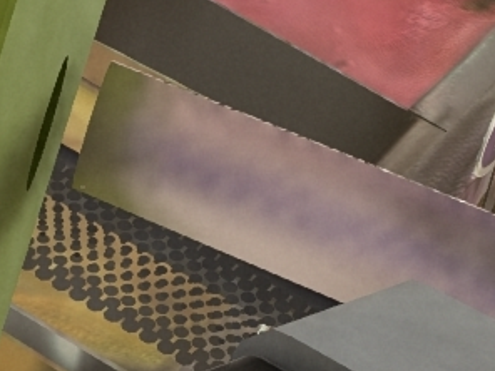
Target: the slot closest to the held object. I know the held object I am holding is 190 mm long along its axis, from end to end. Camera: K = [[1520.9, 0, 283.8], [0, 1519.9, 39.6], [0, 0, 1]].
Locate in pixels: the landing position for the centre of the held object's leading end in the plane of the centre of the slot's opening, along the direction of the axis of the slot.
(61, 112)

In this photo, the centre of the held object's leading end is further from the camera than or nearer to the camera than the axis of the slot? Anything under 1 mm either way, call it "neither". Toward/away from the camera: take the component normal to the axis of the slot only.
further

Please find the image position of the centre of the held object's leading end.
(92, 124)

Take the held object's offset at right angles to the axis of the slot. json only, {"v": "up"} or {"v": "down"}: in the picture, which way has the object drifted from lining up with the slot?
{"v": "up"}

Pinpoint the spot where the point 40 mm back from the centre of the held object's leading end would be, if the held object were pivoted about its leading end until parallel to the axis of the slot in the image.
(410, 245)

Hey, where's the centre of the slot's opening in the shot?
(47, 124)

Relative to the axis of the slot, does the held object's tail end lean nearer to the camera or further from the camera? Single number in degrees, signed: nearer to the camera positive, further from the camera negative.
5

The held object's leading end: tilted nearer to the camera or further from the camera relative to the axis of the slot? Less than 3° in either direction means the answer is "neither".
further

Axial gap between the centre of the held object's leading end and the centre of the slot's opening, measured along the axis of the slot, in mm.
4 mm

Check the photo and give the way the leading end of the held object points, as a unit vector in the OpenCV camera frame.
[-0.91, -0.35, 0.22]

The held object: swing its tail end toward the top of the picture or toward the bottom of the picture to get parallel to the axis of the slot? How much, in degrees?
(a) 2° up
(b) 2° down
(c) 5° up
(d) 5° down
a

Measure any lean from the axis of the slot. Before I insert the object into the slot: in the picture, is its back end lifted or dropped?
Dropped
